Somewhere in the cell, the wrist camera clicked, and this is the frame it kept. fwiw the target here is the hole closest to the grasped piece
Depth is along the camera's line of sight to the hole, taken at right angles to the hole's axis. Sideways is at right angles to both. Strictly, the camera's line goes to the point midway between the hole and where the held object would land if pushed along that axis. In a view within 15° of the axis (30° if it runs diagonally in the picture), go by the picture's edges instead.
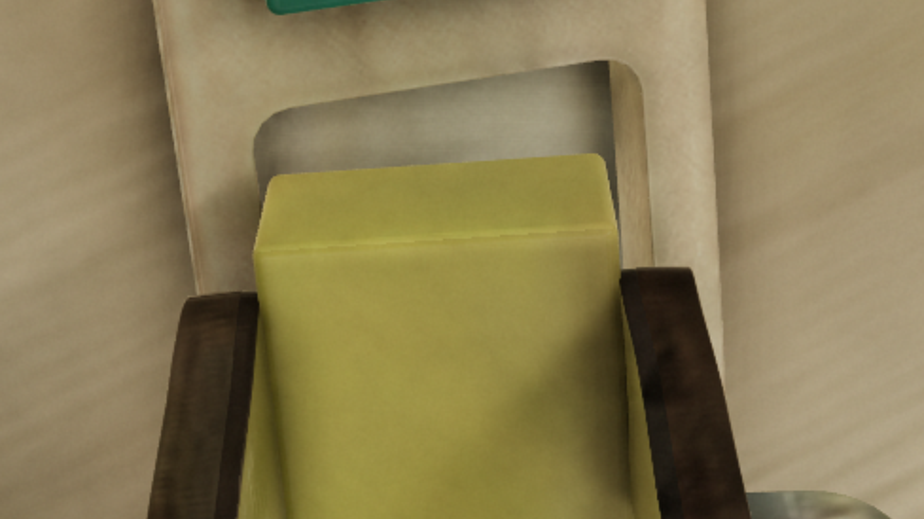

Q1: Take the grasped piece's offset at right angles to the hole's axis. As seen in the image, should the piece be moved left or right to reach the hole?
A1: Right

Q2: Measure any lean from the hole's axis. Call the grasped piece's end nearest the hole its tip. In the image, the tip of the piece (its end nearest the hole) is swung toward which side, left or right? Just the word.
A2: right

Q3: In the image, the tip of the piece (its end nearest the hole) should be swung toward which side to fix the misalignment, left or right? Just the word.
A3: left

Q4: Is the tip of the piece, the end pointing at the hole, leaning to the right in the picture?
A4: Yes
